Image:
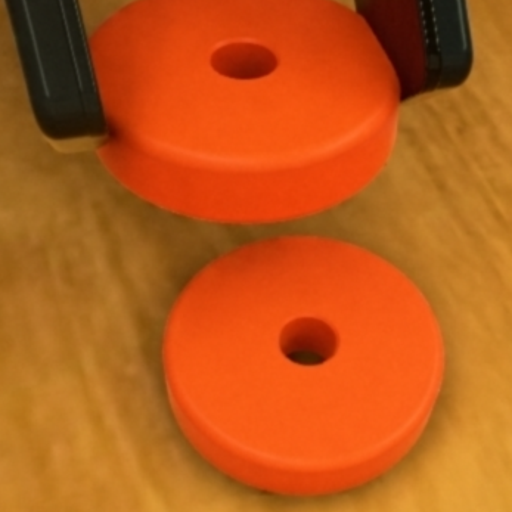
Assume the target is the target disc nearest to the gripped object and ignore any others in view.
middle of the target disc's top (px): (308, 339)
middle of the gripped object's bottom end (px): (247, 125)
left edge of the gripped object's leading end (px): (93, 118)
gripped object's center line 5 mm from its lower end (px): (245, 91)
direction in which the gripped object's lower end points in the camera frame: [-0.10, 0.61, 0.78]
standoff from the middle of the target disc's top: 0.0181 m
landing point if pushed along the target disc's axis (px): (247, 220)
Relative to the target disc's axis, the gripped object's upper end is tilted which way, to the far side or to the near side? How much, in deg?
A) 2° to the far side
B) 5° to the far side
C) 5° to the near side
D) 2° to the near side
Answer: B
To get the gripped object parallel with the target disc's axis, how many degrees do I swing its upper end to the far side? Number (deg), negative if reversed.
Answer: -5
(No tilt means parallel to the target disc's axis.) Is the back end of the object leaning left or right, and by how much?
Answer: Left, 3°
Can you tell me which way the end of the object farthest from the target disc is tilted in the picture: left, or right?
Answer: Left
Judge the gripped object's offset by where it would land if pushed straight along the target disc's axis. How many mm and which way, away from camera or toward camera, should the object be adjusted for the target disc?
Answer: 20.0 mm toward the camera.
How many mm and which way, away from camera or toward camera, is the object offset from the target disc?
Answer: 20.0 mm away from the camera.
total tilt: 6°
